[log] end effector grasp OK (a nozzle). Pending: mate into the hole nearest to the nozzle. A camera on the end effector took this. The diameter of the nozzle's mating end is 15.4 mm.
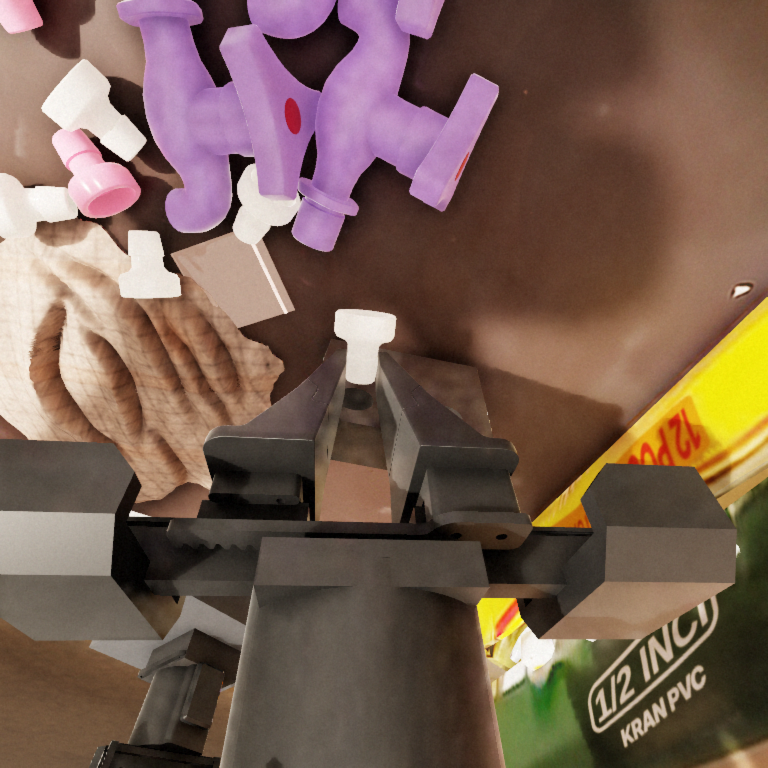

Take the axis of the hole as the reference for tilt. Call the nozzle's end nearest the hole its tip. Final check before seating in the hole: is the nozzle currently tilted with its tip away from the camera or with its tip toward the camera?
It is tilted with its tip 17° toward the camera.

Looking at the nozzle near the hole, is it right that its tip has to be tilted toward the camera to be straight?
No

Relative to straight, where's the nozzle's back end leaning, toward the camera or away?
It's leaning away from the camera.

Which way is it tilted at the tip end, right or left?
right

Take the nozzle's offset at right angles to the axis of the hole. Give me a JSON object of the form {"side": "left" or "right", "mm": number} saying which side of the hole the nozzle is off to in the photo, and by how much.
{"side": "right", "mm": 1}

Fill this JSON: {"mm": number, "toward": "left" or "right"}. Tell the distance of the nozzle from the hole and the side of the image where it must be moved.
{"mm": 1, "toward": "left"}
